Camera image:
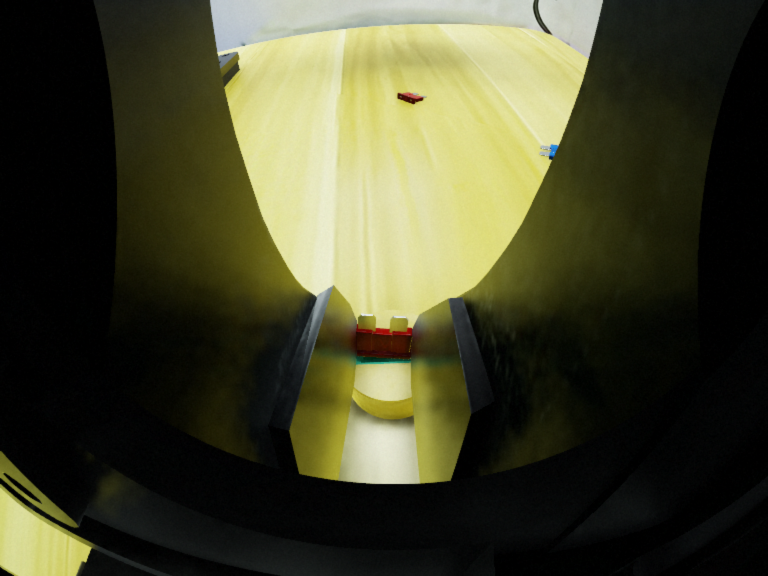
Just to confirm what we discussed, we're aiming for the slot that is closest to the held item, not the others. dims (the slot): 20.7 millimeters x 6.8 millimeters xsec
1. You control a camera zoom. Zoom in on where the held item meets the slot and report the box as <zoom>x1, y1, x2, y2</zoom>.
<zoom>310, 270, 470, 430</zoom>
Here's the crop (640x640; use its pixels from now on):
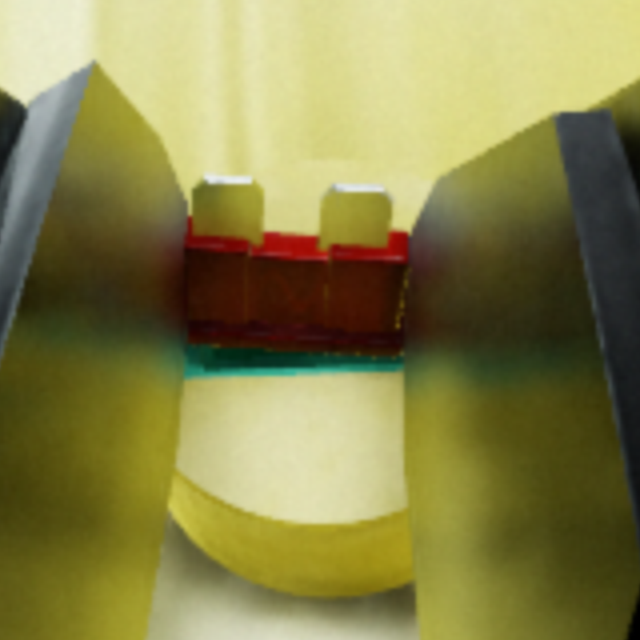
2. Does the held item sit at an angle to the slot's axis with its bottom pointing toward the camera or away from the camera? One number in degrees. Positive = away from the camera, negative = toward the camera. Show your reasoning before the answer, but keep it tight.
If it were straight, the held item would be seen about 28° from end-on
It's seen about 31° from end-on
Its top leans 31 - 28 = 3° away from the camera, so its bottom points toward the camera
Final answer: -3
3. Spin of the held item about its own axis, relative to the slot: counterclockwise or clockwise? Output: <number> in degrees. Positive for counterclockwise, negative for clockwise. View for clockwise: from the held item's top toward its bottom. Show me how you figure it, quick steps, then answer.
Across its bottom, its midline runs from [166, 315] to [403, 330]
Matched to the slot, that would run from [165, 321] to [403, 324]
So it's rolled about 4° clockwise
Final answer: -4
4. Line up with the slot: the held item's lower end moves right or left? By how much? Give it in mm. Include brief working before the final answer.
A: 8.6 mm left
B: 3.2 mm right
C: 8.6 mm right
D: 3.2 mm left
Bottom at [285, 323], slot at [325, 329]
Gap along the axis ≈ 1.9 mm
Pushed straight in, it lands at [286, 334]
Its miss has a component of 39.4 px left
Scale that way ≈ 12.14 px/mm
Offset = 39.4 / 12.14 = 3.2 mm
Final answer: B
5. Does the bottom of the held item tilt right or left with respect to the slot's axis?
left
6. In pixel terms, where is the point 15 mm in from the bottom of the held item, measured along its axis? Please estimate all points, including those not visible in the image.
[291, 219]
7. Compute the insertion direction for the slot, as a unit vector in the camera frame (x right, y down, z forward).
[0.06, 0.61, 0.79]
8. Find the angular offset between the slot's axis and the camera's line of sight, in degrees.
27°
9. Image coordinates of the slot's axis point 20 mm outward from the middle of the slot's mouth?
[314, 200]
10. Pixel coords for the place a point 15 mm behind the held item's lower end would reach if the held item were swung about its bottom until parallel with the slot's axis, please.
[272, 228]
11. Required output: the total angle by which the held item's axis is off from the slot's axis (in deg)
6°
